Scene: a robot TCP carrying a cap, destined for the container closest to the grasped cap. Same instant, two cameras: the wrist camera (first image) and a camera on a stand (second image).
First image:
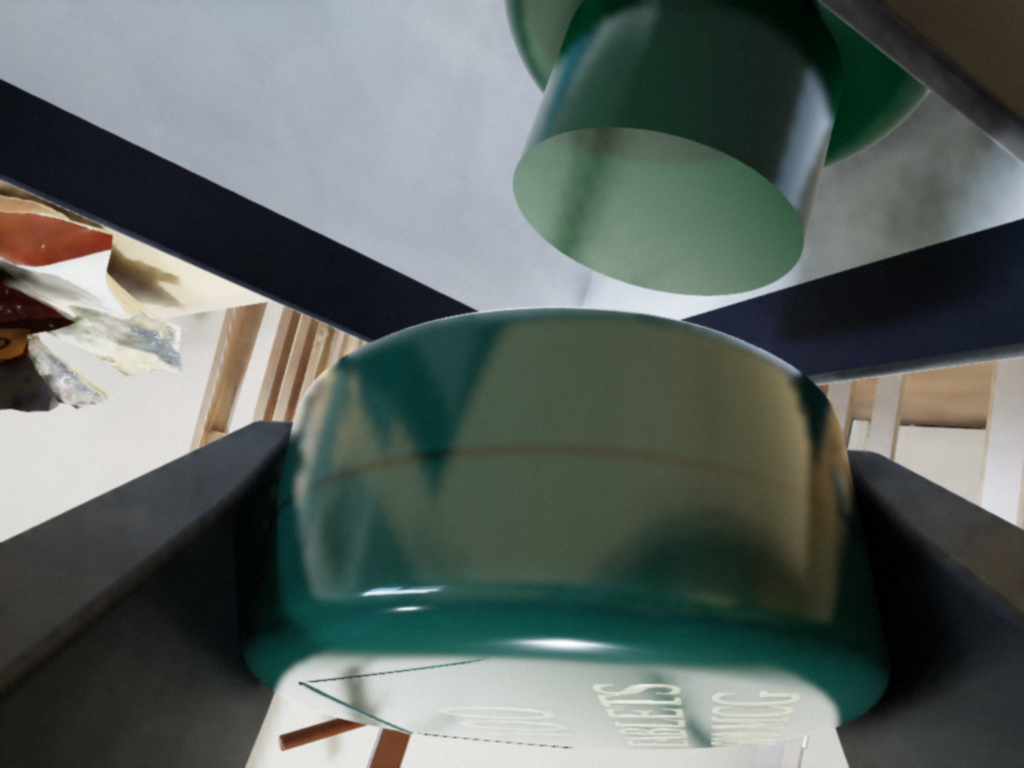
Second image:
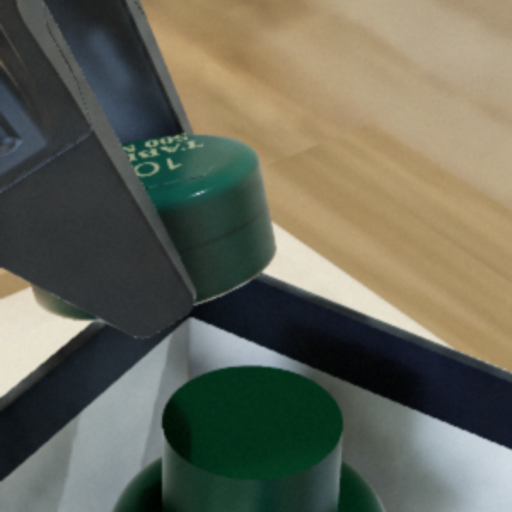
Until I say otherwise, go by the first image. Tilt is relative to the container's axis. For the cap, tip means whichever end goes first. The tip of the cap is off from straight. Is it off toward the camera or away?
away
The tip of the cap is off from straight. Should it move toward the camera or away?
toward
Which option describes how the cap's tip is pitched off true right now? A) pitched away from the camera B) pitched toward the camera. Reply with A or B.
A
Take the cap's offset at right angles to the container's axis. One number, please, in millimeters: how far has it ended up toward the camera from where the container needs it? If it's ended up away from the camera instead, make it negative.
+16 mm
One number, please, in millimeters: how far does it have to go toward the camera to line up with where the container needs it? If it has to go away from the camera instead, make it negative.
-16 mm
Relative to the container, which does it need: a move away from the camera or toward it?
away
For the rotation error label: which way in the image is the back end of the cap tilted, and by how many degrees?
Right, 14.9°
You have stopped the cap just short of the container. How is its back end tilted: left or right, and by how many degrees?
Right, 14.9°
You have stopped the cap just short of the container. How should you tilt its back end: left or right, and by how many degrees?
Left, 14.9°
